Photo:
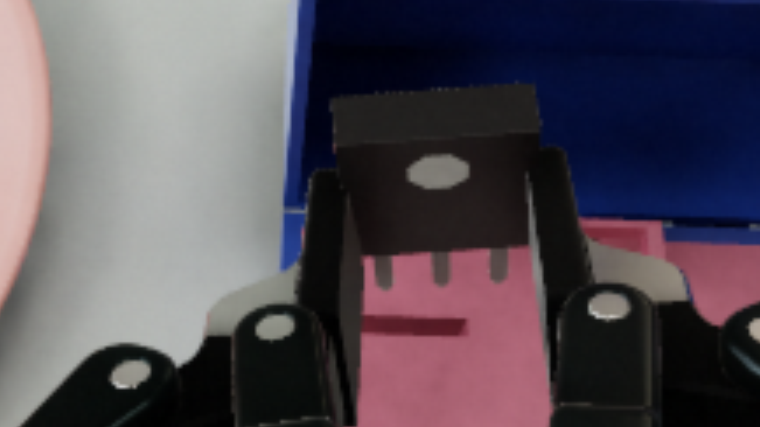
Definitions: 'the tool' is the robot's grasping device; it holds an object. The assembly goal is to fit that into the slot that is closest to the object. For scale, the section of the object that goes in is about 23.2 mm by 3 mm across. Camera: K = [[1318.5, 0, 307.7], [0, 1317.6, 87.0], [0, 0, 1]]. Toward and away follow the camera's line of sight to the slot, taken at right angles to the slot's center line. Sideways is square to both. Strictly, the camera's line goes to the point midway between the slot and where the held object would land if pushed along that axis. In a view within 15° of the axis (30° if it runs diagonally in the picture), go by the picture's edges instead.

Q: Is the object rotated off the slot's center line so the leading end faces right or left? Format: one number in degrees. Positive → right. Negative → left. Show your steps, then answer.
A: Leading end at [441, 285]
50 mm back along its center line: [435, 128]
If it were straight, that would be at [490, 162]
The difference has a component of 64.2 px left
At about 6.84 px/mm, that's 64.2 / 6.84 = 9.4 mm
Its tail end leans asin(9.4 / 50) = 11° that way, so its leading end points right
Answer: +11

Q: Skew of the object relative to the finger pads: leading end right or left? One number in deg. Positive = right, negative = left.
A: -3

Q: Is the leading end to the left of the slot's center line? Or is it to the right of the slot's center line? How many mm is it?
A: right, 3.3 mm

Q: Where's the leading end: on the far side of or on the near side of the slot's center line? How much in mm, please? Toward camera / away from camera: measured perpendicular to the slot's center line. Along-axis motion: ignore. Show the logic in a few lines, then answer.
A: Leading end at [441, 285], slot at [407, 325]
Gap along the axis ≈ 34.5 mm
Pushed straight in, it lands at [417, 346]
Its miss has a component of 15.2 px to the near side
Scale that way ≈ 4.68 px/mm
Offset = 15.2 / 4.68 = 3.2 mm
Answer: near side, 3.2 mm

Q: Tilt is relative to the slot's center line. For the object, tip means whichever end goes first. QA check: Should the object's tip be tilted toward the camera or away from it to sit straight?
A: The tip should be tilted 3° away from the camera.

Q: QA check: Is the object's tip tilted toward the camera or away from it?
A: The tip is tilted 3° toward the camera.
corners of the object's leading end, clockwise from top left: [381, 284], [502, 276], [503, 285], [381, 293]
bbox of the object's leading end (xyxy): [381, 276, 503, 293]
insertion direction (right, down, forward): [-0.06, 0.49, 0.87]
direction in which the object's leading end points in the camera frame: [0.10, 0.59, 0.80]
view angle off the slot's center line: 20 degrees
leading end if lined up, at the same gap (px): [430, 262]
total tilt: 11 degrees
